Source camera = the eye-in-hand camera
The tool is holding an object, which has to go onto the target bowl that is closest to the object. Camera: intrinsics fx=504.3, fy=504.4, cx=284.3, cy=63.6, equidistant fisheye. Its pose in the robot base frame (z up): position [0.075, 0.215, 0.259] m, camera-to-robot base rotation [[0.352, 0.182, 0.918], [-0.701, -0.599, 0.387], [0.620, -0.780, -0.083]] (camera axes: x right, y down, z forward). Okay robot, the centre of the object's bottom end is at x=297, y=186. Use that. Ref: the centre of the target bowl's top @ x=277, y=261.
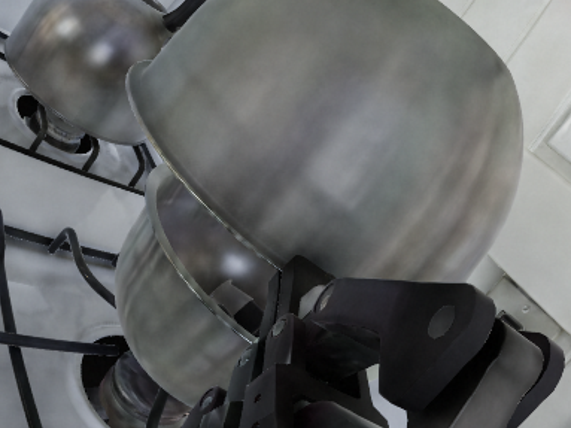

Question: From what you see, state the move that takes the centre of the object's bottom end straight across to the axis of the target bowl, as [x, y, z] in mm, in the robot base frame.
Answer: [13.3, -17.6, 0.0]
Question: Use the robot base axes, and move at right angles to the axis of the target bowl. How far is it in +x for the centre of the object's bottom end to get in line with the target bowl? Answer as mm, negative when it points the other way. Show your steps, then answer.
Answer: Move right ≈ 19.8 mm, along [0.19, -0.98, 0.00]
Move away from the camera ≈ 9.8 mm, along [0.98, 0.19, 0.00]
x: 19.8 × 0.19 + 9.8 × 0.98 = 13.4 mm
So: 13.4
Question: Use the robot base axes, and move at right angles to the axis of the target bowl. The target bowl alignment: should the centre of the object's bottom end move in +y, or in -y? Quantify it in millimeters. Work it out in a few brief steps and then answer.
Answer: Move right ≈ 19.8 mm, along [0.19, -0.98, 0.00]
Move away from the camera ≈ 9.8 mm, along [0.98, 0.19, 0.00]
y: 19.8 × -0.98 + 9.8 × 0.19 = -17.5 mm
So: 17.5 mm -y
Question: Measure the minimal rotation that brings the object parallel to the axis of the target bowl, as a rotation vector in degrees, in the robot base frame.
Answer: [0, 0, 0]
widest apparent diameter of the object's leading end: 407 px
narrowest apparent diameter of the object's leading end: 116 px
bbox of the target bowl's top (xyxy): [146, 159, 391, 382]
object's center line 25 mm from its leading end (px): x=326, y=151
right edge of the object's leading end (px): x=446, y=306
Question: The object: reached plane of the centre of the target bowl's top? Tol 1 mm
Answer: no
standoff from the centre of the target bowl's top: 44.6 mm
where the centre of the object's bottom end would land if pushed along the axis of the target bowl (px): x=247, y=243
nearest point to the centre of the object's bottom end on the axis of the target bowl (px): x=327, y=205
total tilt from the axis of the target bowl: 0°
